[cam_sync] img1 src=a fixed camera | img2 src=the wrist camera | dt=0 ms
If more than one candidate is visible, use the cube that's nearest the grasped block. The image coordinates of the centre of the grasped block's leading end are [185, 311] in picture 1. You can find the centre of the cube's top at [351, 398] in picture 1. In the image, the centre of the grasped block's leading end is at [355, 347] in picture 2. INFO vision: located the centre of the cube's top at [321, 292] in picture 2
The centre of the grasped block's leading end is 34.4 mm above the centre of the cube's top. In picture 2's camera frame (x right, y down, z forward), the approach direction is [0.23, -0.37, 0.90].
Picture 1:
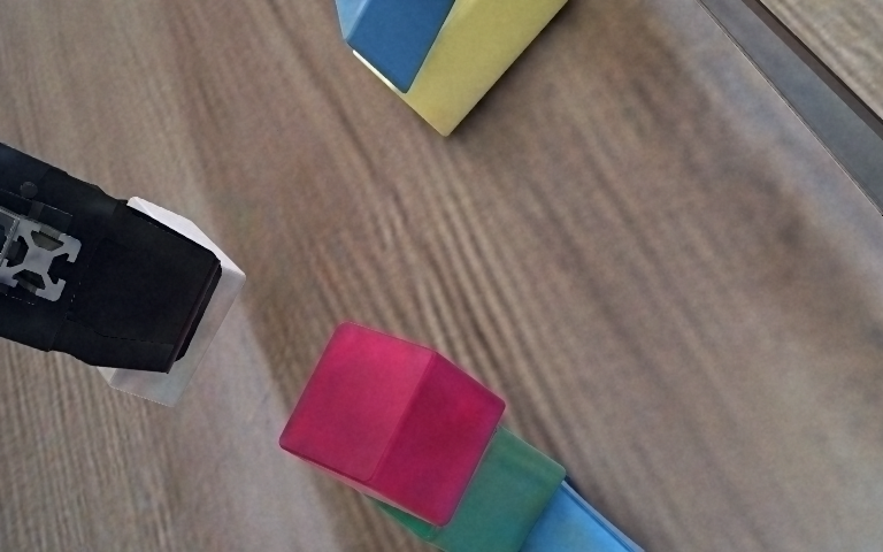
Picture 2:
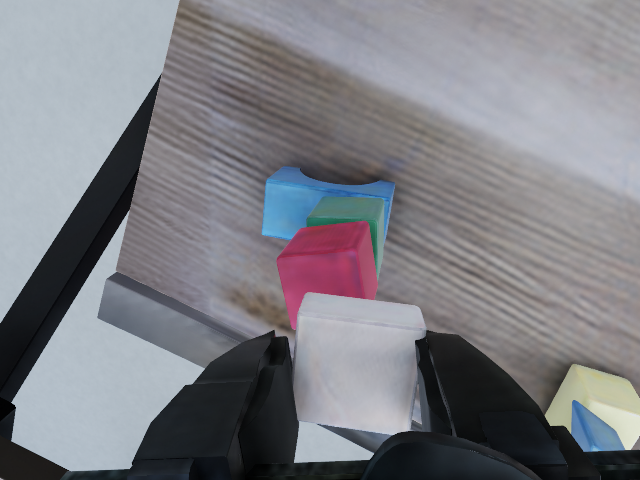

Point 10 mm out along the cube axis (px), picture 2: [315, 306]
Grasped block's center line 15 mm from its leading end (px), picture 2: [354, 376]
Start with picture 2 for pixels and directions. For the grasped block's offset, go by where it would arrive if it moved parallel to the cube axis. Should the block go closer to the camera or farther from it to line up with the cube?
Farther
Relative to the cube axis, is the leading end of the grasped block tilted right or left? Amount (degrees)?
Left, 4.3 degrees
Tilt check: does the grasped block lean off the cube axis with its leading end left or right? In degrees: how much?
Left, 4.3 degrees
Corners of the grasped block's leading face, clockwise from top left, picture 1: [192, 220], [250, 277], [177, 410], [126, 343]
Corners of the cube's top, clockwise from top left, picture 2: [273, 256], [356, 249], [369, 328], [290, 331]
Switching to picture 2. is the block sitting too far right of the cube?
yes
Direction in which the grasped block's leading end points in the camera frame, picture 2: [0.10, -0.22, 0.97]
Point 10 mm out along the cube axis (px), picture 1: [321, 380]
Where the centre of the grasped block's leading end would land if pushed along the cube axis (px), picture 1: [297, 376]
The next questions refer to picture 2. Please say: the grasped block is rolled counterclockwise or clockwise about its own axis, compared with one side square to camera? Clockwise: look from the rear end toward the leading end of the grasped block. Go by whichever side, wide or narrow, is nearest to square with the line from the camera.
Clockwise
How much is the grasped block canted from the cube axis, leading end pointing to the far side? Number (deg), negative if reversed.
+10.9
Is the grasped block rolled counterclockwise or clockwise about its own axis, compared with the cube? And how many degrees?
Clockwise, 14.6 degrees
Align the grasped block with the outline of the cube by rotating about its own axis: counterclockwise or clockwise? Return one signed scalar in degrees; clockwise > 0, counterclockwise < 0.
-14.6
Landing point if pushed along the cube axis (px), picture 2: [371, 289]
